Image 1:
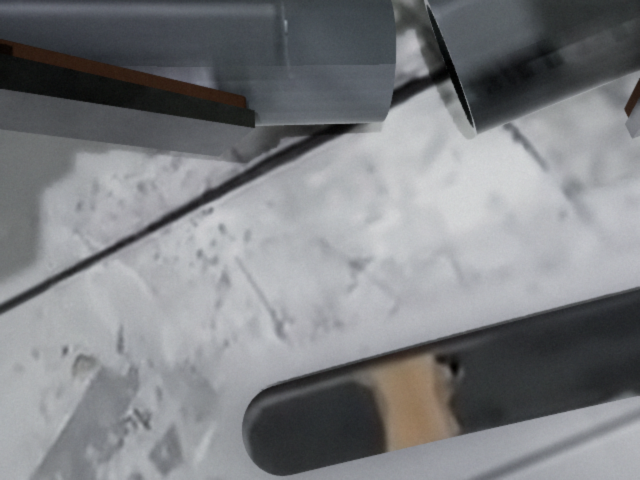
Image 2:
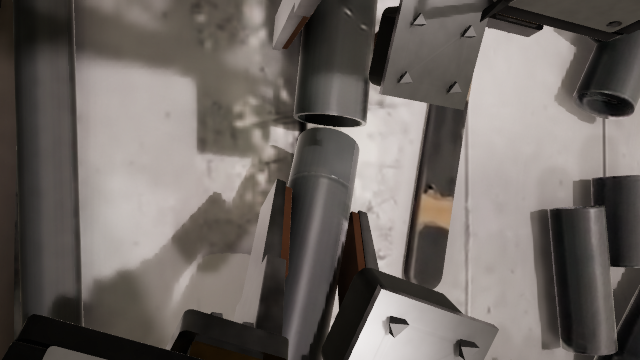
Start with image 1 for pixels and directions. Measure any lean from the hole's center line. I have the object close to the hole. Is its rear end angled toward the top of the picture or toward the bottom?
Top
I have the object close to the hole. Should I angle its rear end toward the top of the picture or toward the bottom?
Bottom
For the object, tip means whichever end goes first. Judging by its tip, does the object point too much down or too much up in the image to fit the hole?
down
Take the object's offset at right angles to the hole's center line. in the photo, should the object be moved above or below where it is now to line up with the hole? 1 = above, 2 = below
2
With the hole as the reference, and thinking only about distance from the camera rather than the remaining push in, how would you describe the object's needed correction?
Further from the camera
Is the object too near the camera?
Yes
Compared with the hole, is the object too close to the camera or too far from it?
Too close
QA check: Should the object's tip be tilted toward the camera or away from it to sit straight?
The tip should be tilted 15° toward the camera.
